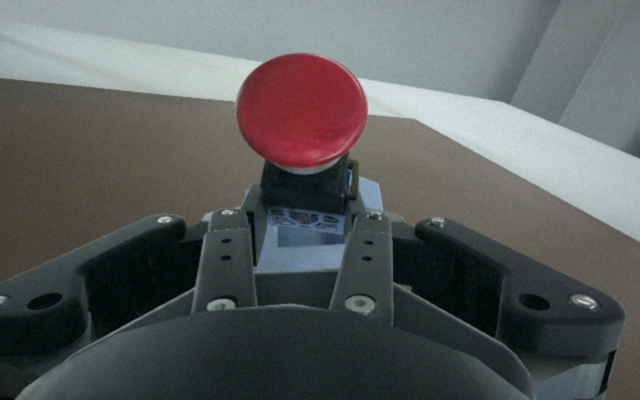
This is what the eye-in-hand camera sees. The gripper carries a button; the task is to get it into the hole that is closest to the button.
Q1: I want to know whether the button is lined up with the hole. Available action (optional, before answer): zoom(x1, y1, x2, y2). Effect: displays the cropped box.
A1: zoom(160, 0, 480, 320)
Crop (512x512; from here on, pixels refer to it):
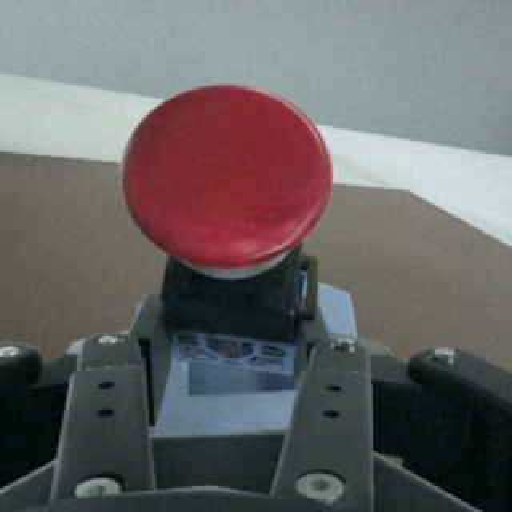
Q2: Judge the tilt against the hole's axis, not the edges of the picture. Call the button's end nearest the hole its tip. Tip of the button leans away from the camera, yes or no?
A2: Yes
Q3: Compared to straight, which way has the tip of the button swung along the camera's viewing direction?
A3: Away from the camera
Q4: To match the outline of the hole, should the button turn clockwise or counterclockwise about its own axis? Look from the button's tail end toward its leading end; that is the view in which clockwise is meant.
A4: counterclockwise
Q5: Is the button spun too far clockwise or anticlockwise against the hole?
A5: clockwise
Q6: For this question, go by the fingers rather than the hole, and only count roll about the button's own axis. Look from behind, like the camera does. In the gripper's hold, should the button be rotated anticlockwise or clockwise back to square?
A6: It should be rotated anticlockwise by 9.7 degrees.
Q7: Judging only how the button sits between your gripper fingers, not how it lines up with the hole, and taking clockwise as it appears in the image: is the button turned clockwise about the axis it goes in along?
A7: Yes
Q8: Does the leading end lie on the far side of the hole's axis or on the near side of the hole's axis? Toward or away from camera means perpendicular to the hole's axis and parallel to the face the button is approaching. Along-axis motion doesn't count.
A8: near side
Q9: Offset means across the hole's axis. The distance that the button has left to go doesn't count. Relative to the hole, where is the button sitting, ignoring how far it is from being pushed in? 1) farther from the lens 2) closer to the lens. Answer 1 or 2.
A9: 2
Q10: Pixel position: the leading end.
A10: (238, 333)
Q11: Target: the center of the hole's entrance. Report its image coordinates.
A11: (245, 350)
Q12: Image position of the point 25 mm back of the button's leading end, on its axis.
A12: (233, 295)
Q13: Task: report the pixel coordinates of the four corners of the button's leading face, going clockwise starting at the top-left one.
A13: (187, 293), (302, 307), (293, 377), (172, 361)
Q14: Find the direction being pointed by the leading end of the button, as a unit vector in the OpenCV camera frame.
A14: [0.02, 0.42, 0.91]
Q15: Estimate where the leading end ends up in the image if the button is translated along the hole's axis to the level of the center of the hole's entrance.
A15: (241, 360)
